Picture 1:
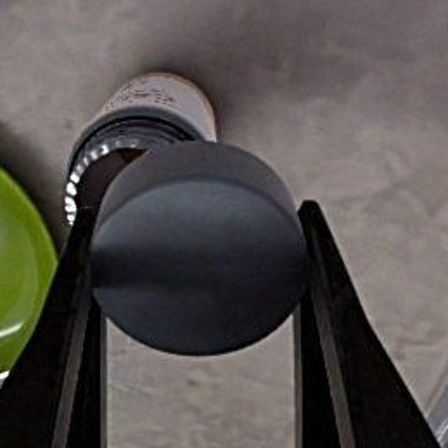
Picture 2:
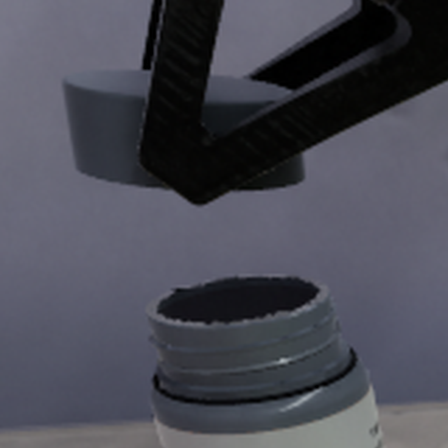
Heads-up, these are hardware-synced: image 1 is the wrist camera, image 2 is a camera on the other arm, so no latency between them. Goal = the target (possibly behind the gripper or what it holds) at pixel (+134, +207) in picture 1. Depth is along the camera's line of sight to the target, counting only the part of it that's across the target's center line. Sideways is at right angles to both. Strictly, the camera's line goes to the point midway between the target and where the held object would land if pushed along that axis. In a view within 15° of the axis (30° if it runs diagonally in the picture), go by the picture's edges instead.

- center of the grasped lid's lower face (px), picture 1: (198, 234)
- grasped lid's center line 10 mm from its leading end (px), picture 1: (198, 257)
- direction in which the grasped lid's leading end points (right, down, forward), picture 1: [0.06, -0.52, 0.85]
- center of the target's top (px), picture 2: (238, 297)
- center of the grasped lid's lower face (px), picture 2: (193, 170)
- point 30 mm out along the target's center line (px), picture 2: (203, 160)
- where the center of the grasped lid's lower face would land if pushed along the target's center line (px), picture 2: (221, 278)
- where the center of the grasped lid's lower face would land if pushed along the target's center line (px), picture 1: (198, 198)

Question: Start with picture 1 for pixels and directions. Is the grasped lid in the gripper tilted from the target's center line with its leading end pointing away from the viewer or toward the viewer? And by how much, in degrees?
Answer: toward, 8°

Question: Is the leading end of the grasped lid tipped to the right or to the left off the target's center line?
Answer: left

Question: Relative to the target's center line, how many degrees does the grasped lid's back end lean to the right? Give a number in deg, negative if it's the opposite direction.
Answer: 2

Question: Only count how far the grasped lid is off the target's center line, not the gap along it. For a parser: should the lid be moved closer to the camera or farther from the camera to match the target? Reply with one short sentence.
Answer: It should be moved farther from the camera.

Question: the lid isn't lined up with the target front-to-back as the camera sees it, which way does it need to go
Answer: back, away from the camera

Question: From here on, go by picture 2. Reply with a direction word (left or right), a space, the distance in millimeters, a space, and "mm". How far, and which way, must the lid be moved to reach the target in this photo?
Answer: right 2.6 mm

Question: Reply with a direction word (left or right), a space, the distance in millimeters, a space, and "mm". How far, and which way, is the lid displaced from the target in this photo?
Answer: left 2.6 mm
